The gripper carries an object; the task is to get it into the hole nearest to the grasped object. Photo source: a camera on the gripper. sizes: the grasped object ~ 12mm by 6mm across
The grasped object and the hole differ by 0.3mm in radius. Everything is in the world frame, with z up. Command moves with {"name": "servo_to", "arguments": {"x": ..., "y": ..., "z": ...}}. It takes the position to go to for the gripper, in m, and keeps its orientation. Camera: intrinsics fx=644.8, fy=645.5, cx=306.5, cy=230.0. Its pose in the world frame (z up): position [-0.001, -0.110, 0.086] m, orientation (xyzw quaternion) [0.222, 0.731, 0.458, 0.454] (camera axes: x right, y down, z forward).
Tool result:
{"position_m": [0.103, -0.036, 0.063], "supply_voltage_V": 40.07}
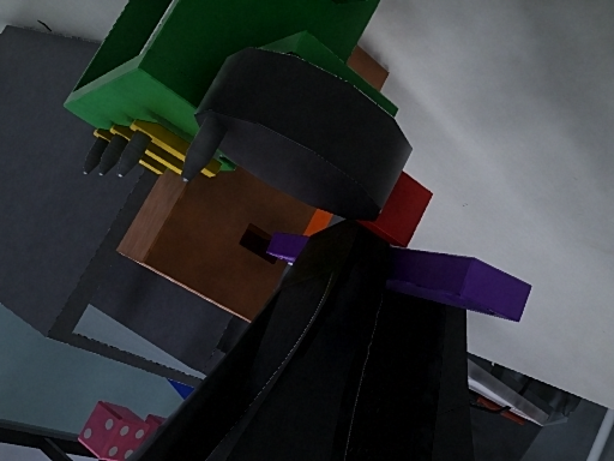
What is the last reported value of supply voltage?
40.07 V

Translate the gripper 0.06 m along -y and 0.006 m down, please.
{"name": "servo_to", "arguments": {"x": 0.103, "y": -0.096, "z": 0.057}}

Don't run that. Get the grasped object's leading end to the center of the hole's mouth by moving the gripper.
{"name": "servo_to", "arguments": {"x": 0.112, "y": -0.040, "z": 0.064}}
